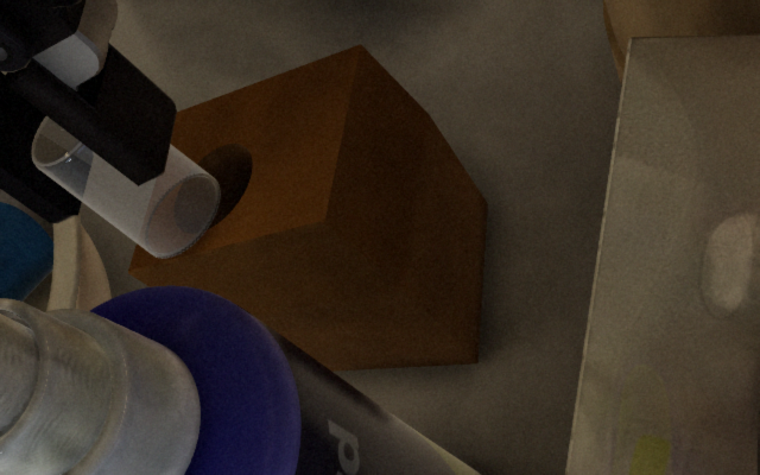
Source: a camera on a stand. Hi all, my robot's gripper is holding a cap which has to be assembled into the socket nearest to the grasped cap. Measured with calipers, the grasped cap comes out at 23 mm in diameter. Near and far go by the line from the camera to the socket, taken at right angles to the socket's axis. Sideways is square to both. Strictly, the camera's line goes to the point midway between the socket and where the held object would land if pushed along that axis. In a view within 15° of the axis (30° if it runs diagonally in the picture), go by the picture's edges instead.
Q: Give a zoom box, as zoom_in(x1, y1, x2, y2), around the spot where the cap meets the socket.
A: zoom_in(60, 100, 300, 340)
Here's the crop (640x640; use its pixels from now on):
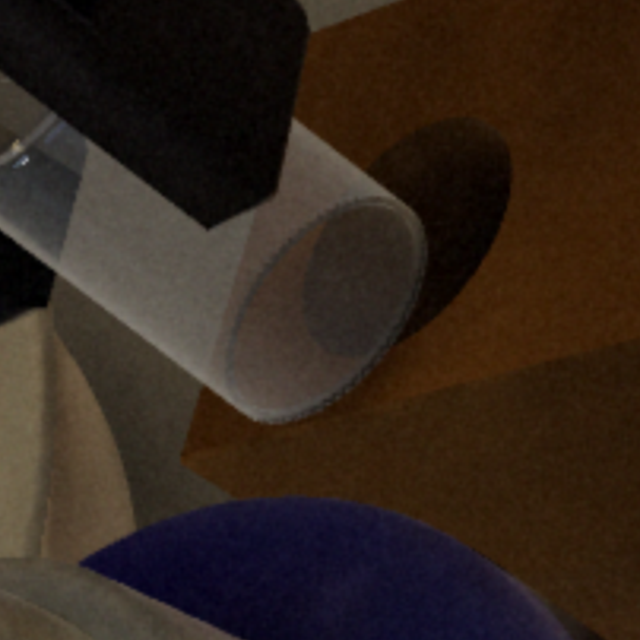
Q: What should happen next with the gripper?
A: Shift the cap 9.4 mm toward the top of the picture. Then slide it straight in.
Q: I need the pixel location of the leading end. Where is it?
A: (324, 308)
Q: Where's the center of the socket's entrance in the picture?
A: (405, 234)
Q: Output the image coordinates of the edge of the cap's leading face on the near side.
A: (384, 354)
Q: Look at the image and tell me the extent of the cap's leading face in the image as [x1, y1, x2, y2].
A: [225, 197, 426, 423]
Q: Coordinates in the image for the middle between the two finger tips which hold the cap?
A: (156, 169)
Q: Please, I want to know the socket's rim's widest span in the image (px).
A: 279
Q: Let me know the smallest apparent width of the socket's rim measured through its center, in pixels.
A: 151
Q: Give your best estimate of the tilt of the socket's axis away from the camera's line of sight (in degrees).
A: 57.5
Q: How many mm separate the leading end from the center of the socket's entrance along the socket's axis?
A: 2.2 mm
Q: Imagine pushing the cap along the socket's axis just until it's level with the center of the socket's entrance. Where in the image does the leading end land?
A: (342, 321)
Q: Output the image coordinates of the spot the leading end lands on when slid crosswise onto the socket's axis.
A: (387, 221)
